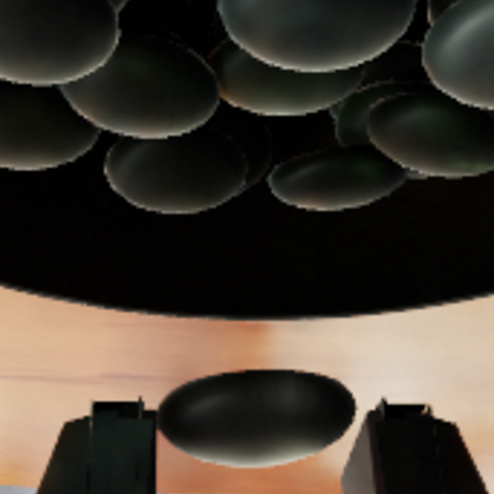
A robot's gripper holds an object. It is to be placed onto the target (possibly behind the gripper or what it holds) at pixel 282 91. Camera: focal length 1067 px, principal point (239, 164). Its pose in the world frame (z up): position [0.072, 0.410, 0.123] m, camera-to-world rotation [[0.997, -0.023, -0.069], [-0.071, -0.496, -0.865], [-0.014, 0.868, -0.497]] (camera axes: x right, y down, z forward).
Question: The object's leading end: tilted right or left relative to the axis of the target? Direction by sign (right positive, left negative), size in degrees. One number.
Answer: -4

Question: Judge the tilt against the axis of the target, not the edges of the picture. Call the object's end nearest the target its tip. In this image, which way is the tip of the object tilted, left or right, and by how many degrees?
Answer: Left, 4 degrees

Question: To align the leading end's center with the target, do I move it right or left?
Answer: Right

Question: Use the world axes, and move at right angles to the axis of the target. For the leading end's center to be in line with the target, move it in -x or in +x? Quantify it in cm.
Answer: +x, 0.3 cm

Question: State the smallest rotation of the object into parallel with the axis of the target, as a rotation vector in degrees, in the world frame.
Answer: [0, -4, 0]

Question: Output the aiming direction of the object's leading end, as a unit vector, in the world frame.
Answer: [-0.07, 0.01, -1.00]

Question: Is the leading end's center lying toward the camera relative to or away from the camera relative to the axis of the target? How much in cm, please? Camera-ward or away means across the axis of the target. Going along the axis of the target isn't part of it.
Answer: Toward, 0.2 cm

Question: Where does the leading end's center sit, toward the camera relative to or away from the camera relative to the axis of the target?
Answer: Toward

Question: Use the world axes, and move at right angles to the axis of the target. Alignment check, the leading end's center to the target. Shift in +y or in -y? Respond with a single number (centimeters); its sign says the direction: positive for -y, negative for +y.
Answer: 0.2
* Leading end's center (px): (255, 397)
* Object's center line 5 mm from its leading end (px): (258, 444)
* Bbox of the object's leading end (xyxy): [156, 363, 353, 425]
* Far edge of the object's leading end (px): (256, 425)
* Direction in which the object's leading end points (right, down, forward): [-0.05, -0.87, 0.50]
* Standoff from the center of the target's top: 4.0 cm
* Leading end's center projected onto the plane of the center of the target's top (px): (257, 81)
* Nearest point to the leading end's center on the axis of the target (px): (284, 403)
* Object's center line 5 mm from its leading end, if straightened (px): (255, 444)
